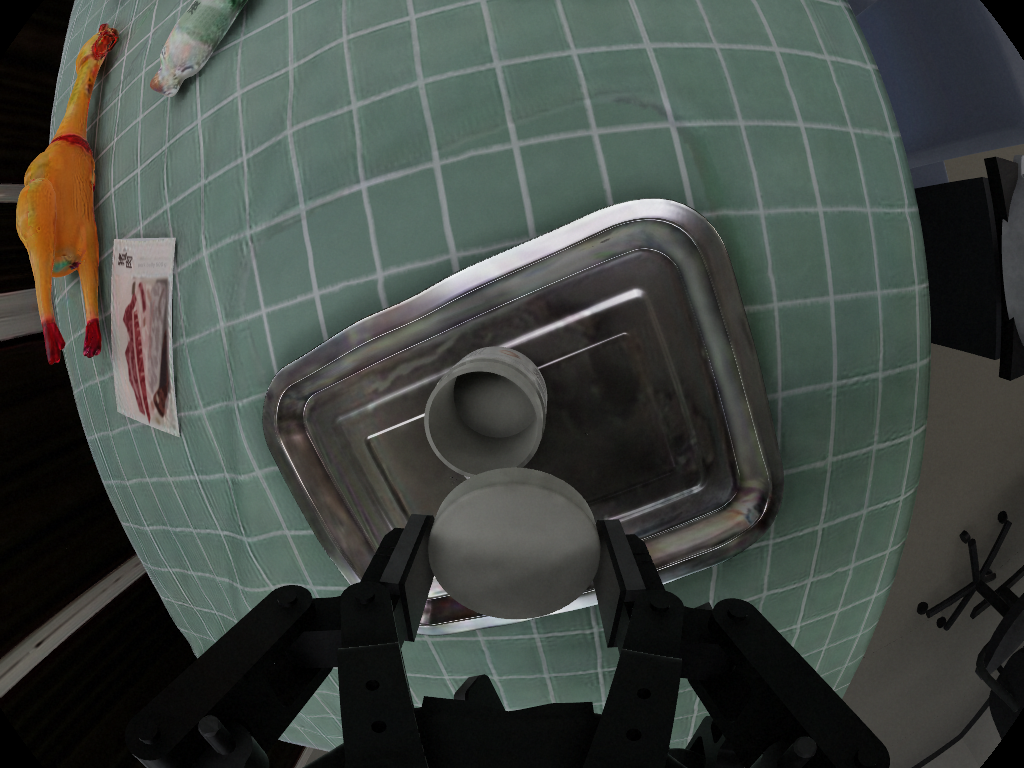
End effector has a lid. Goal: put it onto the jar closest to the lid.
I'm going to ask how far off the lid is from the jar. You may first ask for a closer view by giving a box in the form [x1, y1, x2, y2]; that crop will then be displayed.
[350, 330, 710, 690]
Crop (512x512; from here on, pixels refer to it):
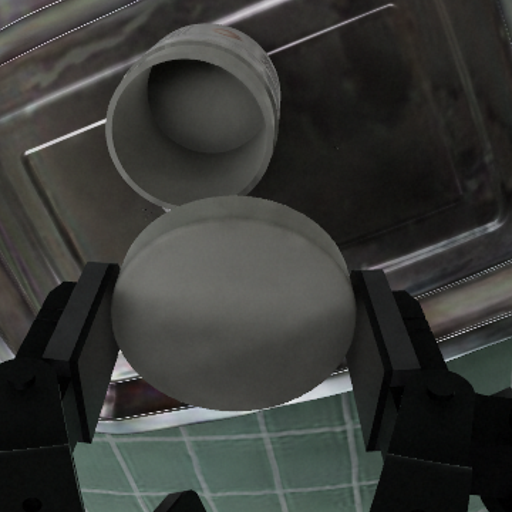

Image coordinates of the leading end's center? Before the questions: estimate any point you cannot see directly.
[234, 298]

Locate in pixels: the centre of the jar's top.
[187, 136]

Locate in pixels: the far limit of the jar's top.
[168, 210]

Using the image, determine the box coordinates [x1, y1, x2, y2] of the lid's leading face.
[119, 195, 350, 381]

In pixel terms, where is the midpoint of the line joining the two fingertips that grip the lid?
[234, 311]

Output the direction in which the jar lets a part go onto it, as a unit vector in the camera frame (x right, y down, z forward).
[0.09, -0.23, 0.97]

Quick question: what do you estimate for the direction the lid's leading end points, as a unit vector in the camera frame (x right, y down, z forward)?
[0.03, -0.24, 0.97]

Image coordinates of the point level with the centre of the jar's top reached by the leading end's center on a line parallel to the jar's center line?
[245, 228]

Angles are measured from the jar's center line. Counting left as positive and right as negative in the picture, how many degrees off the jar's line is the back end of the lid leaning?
-4°

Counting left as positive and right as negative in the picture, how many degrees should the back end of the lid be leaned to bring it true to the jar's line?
4°

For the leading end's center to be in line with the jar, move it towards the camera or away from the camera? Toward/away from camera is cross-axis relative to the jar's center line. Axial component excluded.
towards
